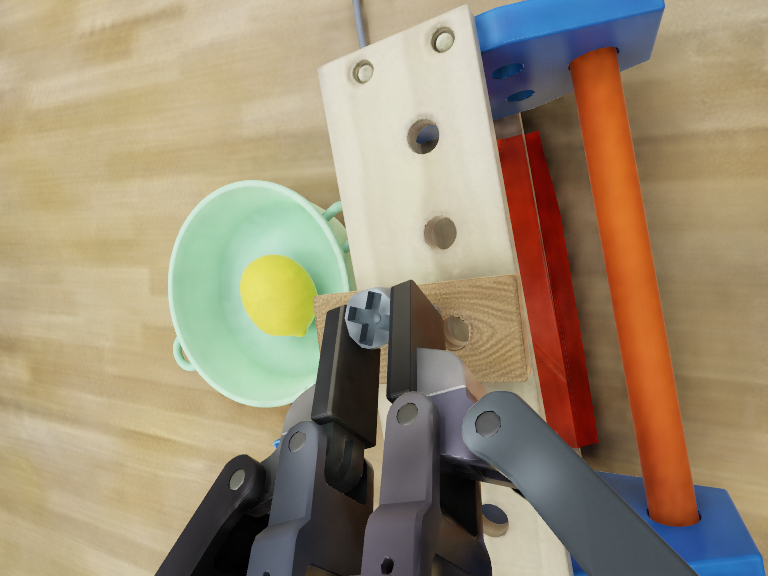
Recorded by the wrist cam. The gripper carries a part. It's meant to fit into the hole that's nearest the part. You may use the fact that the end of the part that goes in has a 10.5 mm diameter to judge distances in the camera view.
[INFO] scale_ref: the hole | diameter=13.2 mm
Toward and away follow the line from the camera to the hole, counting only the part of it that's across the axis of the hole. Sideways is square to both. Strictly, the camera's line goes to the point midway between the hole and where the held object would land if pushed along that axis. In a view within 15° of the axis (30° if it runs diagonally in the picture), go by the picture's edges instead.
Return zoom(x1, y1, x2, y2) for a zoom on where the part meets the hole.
zoom(380, 260, 500, 380)
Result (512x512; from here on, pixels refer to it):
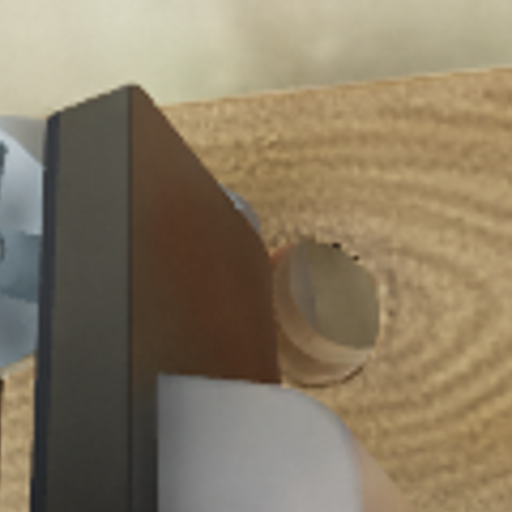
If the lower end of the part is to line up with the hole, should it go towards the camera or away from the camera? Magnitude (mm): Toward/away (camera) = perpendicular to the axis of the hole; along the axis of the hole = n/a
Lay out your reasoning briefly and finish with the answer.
Leading end at (219, 234), hole at (308, 312)
Gap along the axis ≈ 3.5 mm
Pushed straight in, it lands at (232, 229)
Its miss has a component of 31.1 px away from the camera
Scale that way ≈ 10.25 px/mm
Offset = 31.1 / 10.25 = 3.0 mm
So: towards, 3.0 mm
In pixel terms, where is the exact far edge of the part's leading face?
(180, 253)
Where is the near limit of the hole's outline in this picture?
(371, 282)
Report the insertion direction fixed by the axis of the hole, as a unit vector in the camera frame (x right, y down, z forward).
[0.42, -0.08, 0.91]
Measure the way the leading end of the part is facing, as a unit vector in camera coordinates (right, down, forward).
[0.43, 0.03, 0.90]
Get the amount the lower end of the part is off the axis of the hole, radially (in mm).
10.4 mm
